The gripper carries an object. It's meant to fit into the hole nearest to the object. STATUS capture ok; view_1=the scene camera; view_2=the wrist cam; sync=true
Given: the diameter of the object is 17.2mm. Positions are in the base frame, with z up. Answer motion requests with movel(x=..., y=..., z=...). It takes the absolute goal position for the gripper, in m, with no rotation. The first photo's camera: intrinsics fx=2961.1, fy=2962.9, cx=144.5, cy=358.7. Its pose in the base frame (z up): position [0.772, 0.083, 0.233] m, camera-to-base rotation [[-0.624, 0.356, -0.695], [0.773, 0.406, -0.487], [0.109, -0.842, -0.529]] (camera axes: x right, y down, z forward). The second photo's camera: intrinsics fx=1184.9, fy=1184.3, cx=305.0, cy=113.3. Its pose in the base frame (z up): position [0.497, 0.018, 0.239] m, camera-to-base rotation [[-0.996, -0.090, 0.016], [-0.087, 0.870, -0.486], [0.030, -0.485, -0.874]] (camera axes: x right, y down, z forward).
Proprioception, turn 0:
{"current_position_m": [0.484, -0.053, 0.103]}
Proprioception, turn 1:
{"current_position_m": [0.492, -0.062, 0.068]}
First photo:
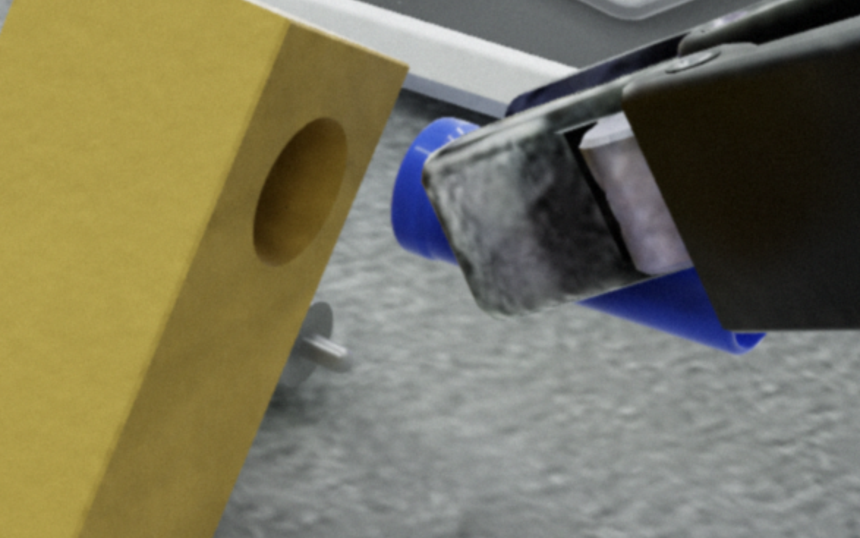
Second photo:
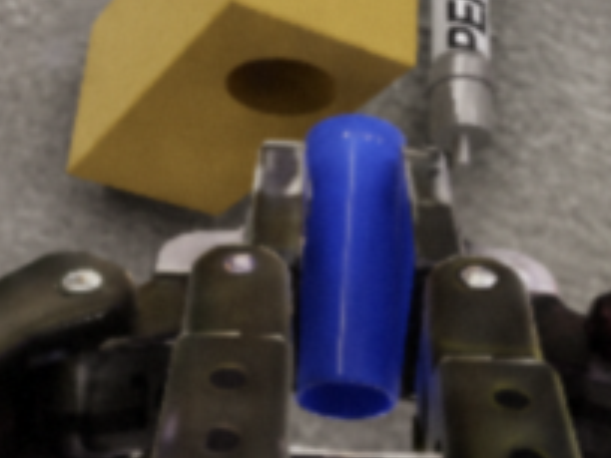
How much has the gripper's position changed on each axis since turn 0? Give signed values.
[0.008, -0.009, -0.035]

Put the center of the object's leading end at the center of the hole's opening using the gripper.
movel(x=0.505, y=-0.071, z=0.068)
